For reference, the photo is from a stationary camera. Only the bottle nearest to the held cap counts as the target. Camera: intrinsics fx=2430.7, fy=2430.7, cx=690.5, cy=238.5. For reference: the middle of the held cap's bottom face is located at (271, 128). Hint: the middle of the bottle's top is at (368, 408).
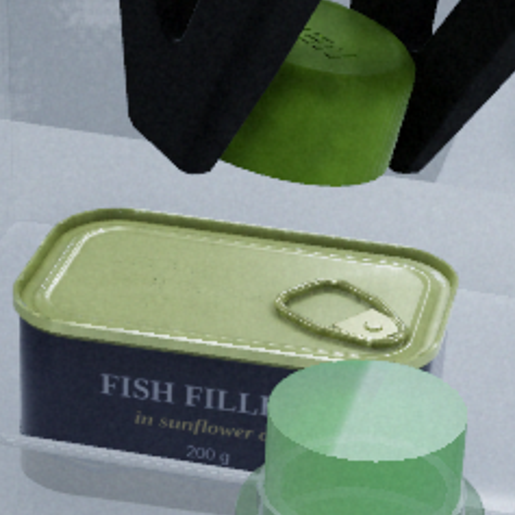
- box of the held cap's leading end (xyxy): [151, 73, 389, 186]
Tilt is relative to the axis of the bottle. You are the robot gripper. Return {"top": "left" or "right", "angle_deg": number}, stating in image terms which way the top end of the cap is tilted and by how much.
{"top": "right", "angle_deg": 13}
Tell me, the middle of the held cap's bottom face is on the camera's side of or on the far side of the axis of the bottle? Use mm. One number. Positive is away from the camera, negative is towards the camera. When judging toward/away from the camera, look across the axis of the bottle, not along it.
5.8
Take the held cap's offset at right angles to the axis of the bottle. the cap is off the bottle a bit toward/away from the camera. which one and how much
away, 5.8 mm
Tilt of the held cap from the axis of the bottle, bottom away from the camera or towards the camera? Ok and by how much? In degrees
towards, 2°
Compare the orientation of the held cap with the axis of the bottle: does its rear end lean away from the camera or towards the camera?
away
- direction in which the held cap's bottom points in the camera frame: [-0.33, 0.87, 0.36]
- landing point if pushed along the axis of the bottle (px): (257, 379)
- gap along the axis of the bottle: 35.8 mm
